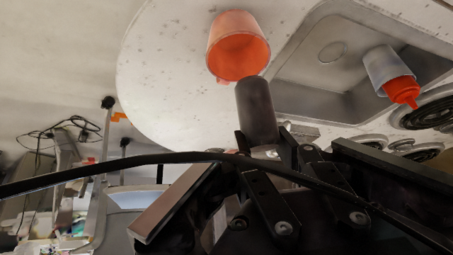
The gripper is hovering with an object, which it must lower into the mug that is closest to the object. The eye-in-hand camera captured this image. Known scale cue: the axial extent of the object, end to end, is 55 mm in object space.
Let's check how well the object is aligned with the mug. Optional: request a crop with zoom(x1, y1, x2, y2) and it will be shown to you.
zoom(160, 0, 380, 220)
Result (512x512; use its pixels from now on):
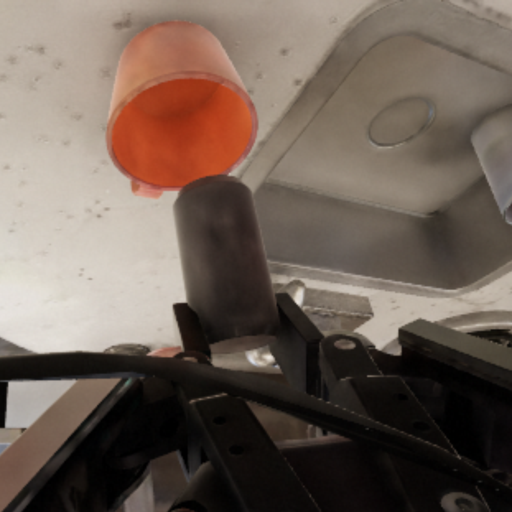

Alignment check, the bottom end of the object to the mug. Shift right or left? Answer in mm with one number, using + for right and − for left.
-6.8

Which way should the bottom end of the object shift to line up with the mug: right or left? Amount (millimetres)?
left, 6.8 mm

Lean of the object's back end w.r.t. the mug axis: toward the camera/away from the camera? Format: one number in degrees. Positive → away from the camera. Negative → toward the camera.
12

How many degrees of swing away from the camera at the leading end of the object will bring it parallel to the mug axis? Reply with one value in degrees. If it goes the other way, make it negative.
12

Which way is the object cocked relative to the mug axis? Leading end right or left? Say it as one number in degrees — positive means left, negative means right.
1
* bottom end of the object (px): [210, 193]
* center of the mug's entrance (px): [182, 140]
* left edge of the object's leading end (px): [175, 200]
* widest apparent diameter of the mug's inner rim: 142 px
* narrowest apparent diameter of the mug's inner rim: 107 px
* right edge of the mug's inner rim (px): [252, 125]
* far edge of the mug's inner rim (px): [190, 186]
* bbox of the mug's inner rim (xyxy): [111, 78, 252, 188]
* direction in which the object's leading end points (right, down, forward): [-0.13, -0.94, 0.32]
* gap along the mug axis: 27.3 mm
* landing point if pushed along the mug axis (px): [200, 137]
